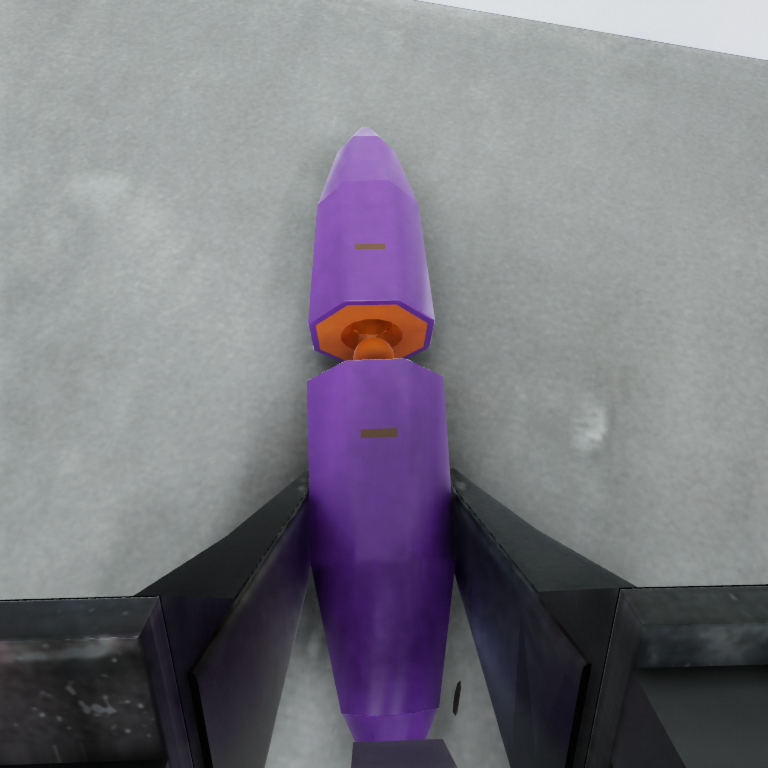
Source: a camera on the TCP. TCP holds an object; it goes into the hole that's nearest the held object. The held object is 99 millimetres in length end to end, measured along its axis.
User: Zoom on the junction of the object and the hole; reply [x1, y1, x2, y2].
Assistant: [270, 260, 480, 470]
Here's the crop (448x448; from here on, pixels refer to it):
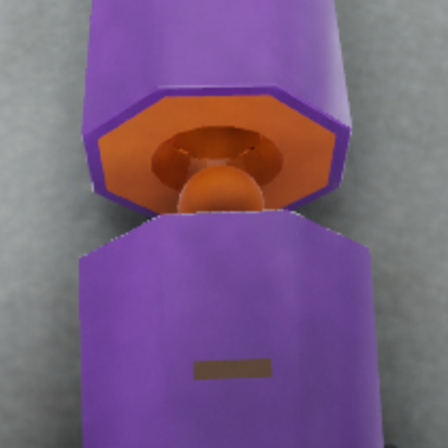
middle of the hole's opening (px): x=217, y=162
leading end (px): x=219, y=171
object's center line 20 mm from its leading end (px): x=226, y=314
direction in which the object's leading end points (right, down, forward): [-0.05, -0.90, 0.43]
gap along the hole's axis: 2 mm
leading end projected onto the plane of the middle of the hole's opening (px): x=219, y=154
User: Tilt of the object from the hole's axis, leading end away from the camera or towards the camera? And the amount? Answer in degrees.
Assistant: 1° towards
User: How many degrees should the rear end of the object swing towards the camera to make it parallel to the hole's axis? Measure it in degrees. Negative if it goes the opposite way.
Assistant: 1
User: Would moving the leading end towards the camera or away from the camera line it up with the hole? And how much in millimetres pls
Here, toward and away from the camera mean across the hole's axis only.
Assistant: 2 mm away
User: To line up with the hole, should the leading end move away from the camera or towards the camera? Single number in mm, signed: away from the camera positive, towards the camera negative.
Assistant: 2
